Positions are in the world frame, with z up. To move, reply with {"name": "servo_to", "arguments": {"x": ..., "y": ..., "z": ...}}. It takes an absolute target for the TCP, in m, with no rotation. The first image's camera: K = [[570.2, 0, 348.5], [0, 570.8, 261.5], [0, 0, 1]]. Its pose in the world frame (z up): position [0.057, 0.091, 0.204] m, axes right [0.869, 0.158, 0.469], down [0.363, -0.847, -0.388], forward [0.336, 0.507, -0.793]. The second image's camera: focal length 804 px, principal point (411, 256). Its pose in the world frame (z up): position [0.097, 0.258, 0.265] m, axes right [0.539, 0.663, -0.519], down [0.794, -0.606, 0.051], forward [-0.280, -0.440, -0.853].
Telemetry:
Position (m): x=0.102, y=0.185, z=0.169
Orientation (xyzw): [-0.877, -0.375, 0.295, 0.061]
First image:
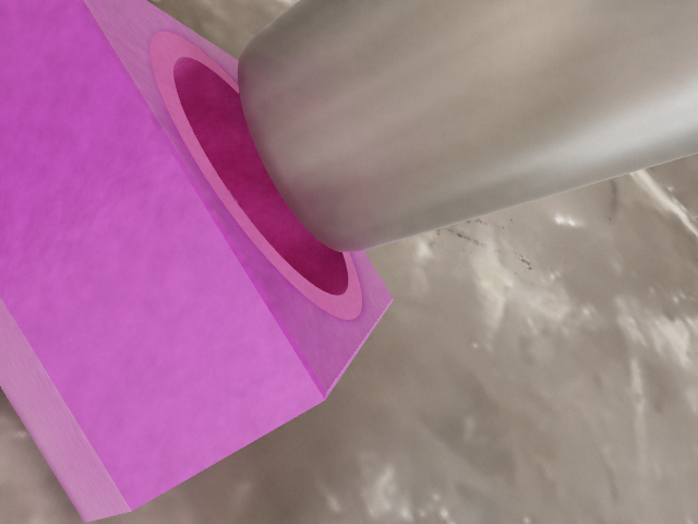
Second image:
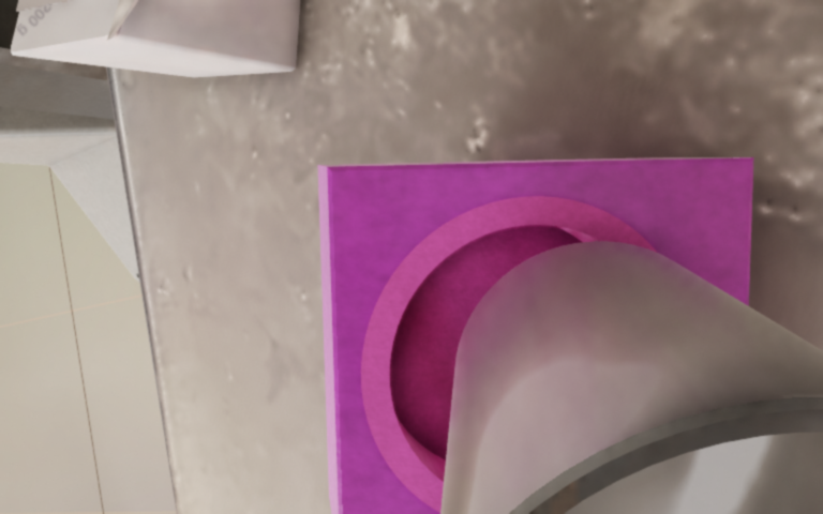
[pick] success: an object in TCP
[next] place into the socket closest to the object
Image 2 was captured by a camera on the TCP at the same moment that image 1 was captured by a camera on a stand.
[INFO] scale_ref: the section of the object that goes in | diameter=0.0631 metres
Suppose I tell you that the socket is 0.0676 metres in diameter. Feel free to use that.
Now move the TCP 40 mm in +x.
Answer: {"name": "servo_to", "arguments": {"x": 0.142, "y": 0.185, "z": 0.169}}
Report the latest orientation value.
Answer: [-0.877, -0.375, 0.295, 0.061]
